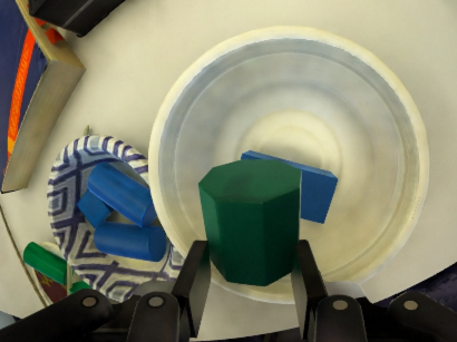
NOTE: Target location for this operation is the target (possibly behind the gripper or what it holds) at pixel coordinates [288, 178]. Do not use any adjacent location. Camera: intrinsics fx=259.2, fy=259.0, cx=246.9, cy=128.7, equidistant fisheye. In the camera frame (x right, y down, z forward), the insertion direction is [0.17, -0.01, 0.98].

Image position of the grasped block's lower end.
[261, 197]

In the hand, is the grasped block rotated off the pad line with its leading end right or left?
right

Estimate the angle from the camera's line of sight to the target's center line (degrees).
11 degrees

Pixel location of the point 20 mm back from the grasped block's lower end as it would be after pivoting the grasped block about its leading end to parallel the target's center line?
[256, 209]

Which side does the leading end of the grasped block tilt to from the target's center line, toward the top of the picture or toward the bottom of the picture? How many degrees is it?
up, 14 degrees

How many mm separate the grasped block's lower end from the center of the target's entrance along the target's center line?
Hard to tell from nearly end-on: probably 0 to 12 mm. A look from the side would settle it.

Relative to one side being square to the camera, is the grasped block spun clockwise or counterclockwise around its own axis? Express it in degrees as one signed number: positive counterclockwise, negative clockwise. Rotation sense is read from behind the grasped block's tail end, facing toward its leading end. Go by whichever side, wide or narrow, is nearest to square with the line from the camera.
20

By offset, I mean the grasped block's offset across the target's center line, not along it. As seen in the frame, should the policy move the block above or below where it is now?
Above

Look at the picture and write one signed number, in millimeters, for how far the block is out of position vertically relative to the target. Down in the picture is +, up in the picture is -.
+9 mm

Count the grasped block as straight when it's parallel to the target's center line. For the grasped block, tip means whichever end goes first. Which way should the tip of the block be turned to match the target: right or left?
Left

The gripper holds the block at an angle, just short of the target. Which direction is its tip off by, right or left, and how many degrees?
Right, 3 degrees

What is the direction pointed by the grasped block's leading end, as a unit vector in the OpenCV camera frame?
[0.23, -0.25, 0.94]

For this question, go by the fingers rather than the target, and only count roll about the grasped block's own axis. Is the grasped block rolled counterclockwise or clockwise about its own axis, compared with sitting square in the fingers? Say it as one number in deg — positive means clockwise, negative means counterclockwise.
-3

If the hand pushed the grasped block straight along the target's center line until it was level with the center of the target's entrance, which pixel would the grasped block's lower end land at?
[263, 194]
